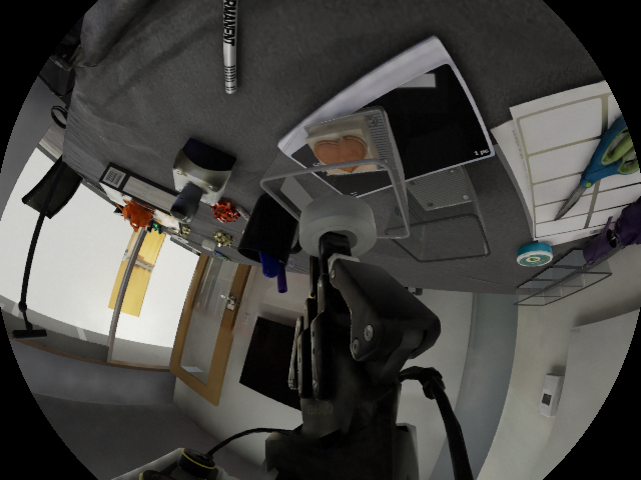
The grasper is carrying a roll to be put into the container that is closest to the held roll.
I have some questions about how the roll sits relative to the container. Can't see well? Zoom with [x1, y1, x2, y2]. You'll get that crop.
[160, 10, 440, 290]
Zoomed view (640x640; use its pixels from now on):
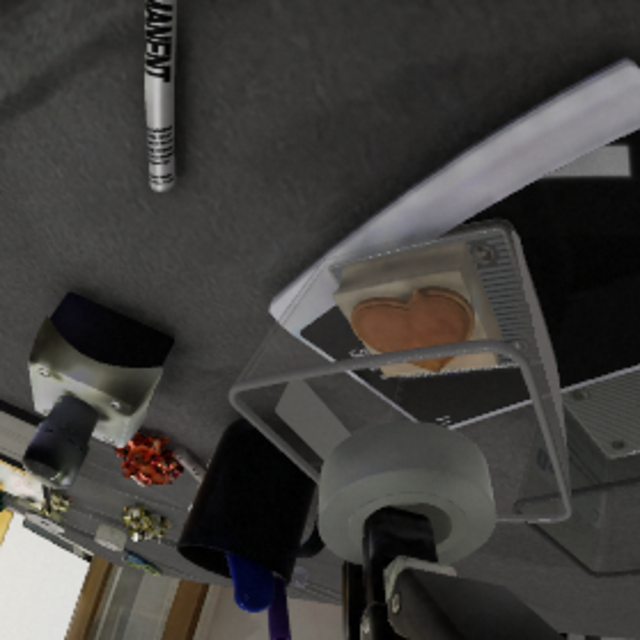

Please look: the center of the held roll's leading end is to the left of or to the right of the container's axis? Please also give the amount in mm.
1.0 mm left
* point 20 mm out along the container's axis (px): [400, 512]
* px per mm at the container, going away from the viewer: 1.4

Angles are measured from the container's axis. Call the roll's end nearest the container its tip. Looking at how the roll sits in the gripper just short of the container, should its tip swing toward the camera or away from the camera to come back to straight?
Its tip should swing 14° toward the camera.

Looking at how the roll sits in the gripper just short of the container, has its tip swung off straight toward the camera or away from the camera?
Its tip has swung 14° away from the camera.
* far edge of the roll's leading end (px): [397, 527]
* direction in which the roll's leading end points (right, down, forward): [-0.01, -0.83, 0.56]

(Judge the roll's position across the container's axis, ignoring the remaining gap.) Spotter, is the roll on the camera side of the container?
Yes

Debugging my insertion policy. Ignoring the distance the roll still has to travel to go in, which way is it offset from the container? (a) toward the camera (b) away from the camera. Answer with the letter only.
a
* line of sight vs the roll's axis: 51°
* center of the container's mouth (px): [411, 460]
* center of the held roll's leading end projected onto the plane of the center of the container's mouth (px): [411, 449]
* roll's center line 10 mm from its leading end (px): [406, 505]

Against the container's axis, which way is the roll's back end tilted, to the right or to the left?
right
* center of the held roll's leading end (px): [404, 480]
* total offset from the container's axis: 7.1 mm
